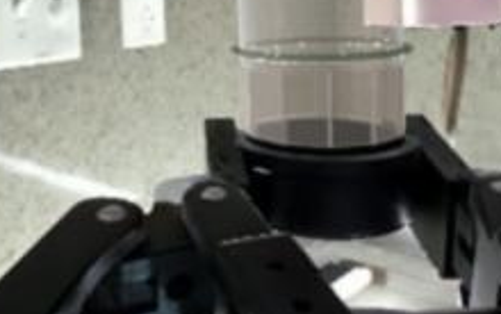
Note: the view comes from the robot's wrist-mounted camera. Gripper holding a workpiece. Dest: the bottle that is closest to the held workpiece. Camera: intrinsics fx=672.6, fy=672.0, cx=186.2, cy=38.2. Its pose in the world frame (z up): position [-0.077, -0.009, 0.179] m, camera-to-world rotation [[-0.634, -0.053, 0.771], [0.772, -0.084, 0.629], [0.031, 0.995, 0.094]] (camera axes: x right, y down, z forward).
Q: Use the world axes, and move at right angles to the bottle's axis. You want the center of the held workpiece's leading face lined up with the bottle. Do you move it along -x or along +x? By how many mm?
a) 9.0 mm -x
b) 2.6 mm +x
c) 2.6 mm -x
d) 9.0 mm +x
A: c
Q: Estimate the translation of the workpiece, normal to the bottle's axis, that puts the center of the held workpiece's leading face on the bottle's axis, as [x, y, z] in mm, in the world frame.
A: [-2.6, -3.8, 0.0]
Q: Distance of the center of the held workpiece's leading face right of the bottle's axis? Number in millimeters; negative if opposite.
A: 0.4
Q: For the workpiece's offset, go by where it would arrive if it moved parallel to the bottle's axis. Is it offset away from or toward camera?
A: Away
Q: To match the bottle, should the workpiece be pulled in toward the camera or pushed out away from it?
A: Pulled in
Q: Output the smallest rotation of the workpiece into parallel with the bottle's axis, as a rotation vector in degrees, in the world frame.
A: [0, 0, 0]
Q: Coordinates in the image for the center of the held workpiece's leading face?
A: (323, 135)
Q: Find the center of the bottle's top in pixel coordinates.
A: (321, 126)
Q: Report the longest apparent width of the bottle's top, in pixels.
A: 164 px
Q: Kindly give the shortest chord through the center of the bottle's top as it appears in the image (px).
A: 37 px
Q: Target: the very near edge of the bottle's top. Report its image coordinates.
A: (321, 147)
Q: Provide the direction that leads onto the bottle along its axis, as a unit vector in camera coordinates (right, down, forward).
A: [-0.03, -1.00, -0.09]
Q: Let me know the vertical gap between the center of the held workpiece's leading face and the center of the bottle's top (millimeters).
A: 3.1 mm
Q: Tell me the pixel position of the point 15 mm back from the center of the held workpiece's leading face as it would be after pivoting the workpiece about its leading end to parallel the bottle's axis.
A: (324, 200)
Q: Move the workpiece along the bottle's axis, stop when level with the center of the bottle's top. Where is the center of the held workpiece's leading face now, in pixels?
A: (323, 122)
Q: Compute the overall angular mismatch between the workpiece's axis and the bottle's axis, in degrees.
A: 0°
